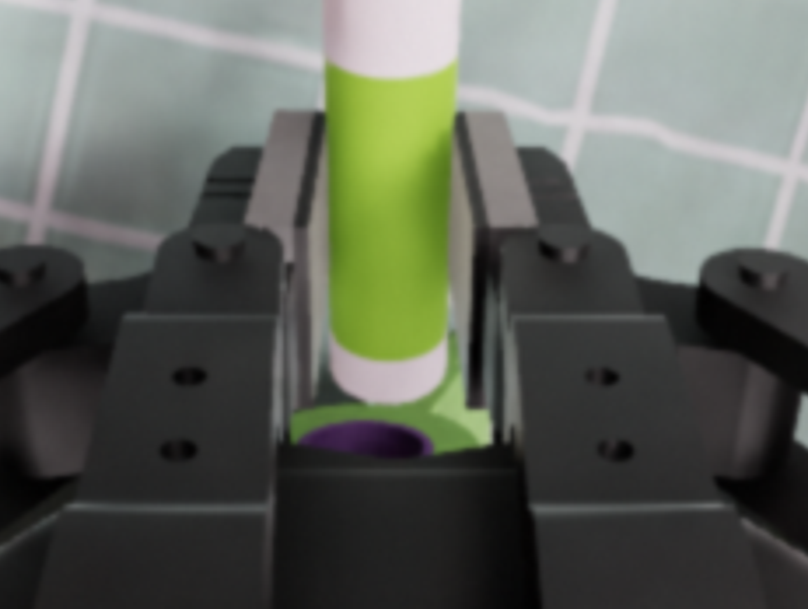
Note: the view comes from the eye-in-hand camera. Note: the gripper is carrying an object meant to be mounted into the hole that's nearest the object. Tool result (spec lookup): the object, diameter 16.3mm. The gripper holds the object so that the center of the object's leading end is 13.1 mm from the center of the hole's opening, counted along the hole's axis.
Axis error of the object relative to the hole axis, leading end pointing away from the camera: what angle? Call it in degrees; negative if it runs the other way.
+20
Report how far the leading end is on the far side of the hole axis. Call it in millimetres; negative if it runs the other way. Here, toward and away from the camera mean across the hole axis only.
-2
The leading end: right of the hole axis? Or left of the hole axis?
Right
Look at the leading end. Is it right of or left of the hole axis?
Right
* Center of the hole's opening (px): (364, 446)
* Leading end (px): (388, 368)
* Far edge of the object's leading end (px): (387, 332)
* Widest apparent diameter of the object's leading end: 114 px
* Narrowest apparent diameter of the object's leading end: 74 px
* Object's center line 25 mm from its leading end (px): (389, 225)
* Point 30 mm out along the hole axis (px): (364, 252)
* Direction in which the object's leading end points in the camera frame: [-0.01, 0.90, 0.44]
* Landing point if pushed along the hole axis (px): (388, 451)
